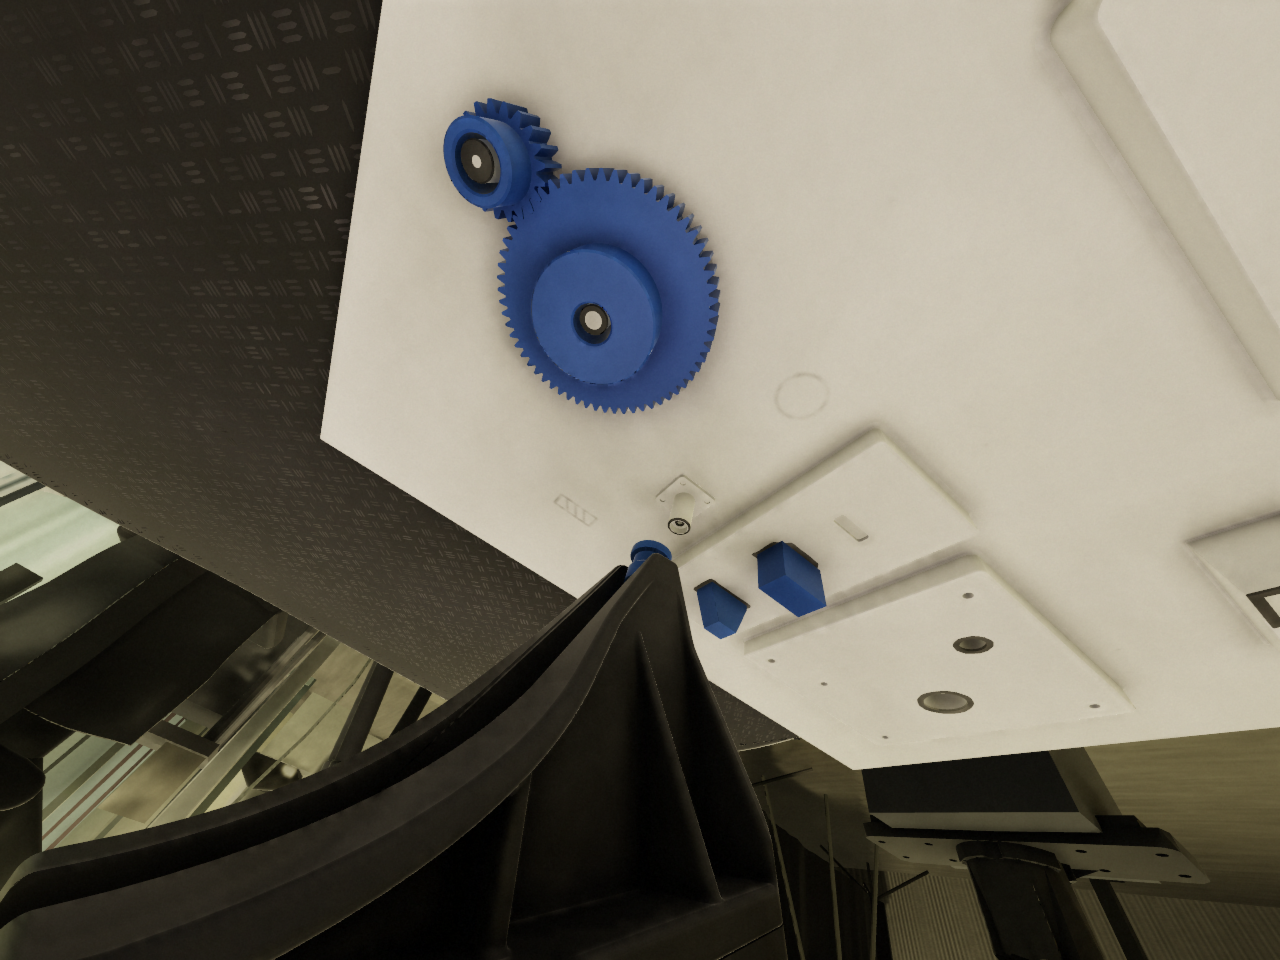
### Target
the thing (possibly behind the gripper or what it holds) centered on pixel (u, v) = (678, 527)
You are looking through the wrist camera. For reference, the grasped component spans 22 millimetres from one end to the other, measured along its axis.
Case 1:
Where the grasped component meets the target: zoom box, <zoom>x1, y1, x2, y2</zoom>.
<zoom>630, 480, 750, 600</zoom>
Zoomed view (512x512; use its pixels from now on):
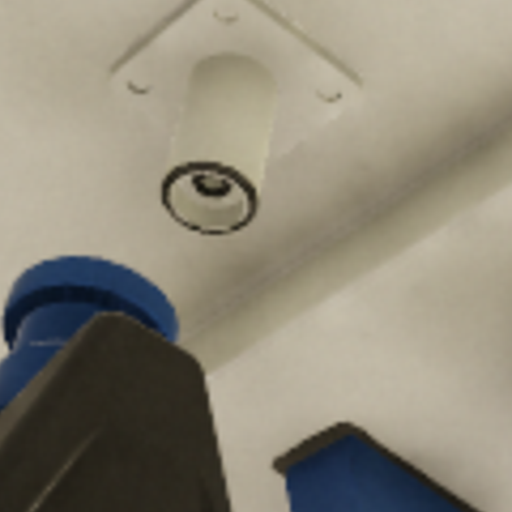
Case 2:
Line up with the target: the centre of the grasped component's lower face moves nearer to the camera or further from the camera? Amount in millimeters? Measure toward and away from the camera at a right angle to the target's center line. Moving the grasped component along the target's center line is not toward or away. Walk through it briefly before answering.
Leading end at [93, 312], target at [208, 201]
Gap along the axis ≈ 9.5 mm
Pushed straight on, it lands at [115, 232]
Its miss has a component of 52.5 px further from the camera
Scale that way ≈ 8.0 px/mm
Offset = 52.5 / 8.0 = 6.6 mm
So: nearer, 6.6 mm
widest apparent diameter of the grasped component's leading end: 174 px
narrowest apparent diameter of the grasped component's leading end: 114 px
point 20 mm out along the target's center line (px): [169, 385]
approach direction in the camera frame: [0.22, -0.61, 0.76]
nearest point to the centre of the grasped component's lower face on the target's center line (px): [191, 283]
